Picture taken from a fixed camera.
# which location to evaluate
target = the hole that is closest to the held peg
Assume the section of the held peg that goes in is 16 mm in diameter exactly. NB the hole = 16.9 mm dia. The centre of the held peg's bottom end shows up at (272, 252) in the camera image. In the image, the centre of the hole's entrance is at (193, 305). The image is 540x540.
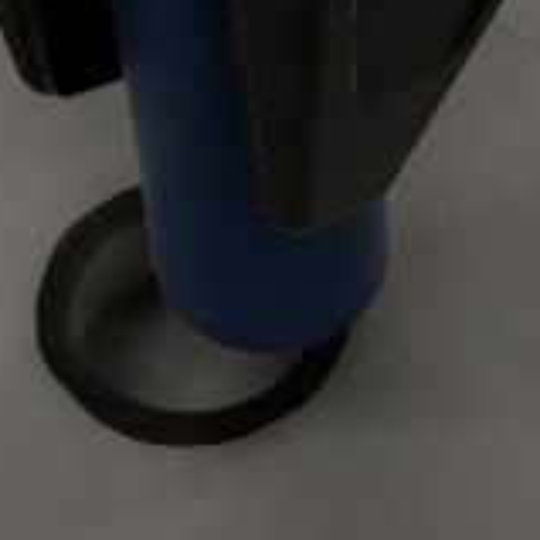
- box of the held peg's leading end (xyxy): [154, 153, 389, 356]
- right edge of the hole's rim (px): (316, 301)
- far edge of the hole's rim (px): (192, 202)
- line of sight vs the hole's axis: 33°
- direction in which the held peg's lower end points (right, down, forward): [0.02, 0.61, 0.79]
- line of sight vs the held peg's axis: 31°
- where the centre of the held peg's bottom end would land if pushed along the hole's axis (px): (272, 315)
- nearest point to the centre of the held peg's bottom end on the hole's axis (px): (190, 241)
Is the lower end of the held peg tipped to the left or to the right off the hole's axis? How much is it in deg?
3° right
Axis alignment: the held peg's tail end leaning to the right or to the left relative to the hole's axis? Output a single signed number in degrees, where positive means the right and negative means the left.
-3
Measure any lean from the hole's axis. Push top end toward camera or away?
away
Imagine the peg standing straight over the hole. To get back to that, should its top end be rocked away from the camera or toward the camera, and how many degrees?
Away from the camera, 3 degrees.
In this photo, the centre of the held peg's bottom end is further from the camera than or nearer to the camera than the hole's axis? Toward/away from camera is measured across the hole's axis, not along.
nearer
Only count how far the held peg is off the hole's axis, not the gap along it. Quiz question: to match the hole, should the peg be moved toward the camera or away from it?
Away from it
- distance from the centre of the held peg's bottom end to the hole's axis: 5.6 mm
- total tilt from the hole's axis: 4°
